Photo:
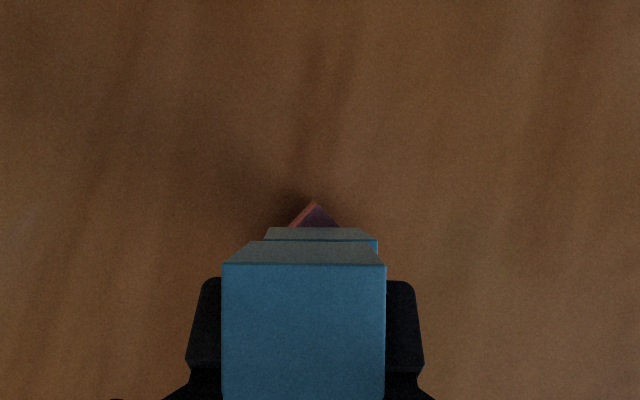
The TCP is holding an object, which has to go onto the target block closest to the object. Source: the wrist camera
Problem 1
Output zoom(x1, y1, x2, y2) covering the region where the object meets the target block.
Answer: zoom(220, 180, 440, 400)
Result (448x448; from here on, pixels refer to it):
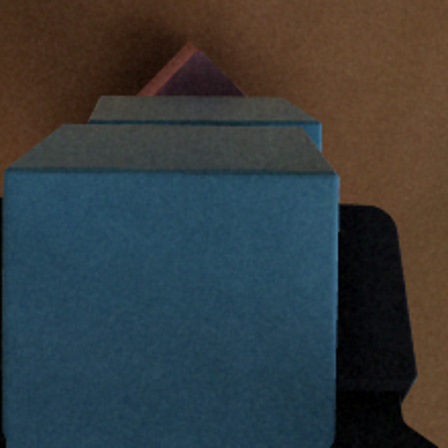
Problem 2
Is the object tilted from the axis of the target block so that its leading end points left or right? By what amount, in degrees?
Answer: Right, 4 degrees
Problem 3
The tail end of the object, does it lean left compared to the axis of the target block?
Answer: Yes
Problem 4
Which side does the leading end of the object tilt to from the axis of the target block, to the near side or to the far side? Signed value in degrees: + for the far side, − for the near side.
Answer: 1
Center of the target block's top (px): (204, 237)
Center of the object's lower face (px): (181, 244)
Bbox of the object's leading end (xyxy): [60, 123, 304, 365]
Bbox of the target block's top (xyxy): [84, 119, 323, 356]
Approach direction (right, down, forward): [-0.07, -0.04, 1.00]
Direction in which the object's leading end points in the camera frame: [0.01, -0.04, 1.00]
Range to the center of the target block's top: 11.2 cm
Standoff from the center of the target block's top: 2.6 mm
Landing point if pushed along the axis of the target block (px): (180, 238)
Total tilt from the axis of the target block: 5 degrees
